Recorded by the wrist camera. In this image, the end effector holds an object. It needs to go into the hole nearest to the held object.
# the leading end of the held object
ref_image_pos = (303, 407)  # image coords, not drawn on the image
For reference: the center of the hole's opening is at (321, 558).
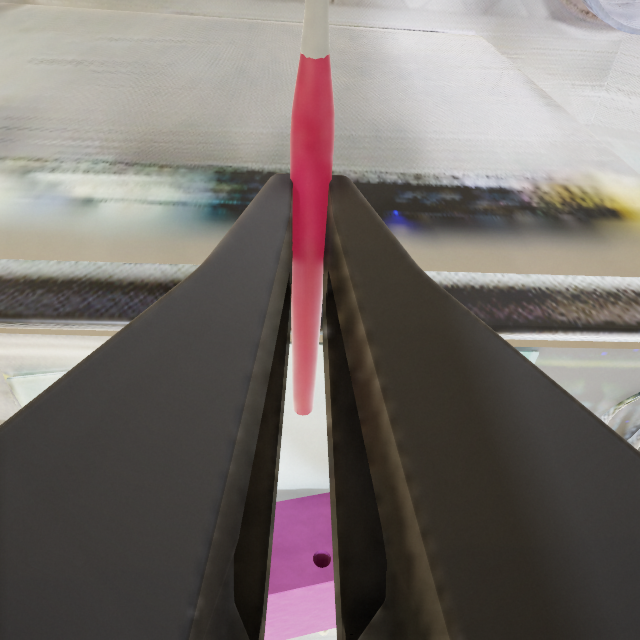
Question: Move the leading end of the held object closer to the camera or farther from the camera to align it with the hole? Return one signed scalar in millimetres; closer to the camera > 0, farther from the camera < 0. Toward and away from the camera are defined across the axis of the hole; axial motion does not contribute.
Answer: 1

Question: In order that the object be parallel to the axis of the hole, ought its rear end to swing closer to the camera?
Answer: No

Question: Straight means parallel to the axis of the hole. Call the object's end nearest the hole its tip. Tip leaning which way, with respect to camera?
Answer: Away from the camera.

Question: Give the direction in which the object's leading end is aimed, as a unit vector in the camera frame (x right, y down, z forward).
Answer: [-0.04, 0.56, 0.83]

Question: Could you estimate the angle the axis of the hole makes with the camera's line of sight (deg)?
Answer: 27

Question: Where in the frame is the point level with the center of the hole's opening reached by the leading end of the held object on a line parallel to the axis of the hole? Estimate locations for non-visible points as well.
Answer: (294, 552)
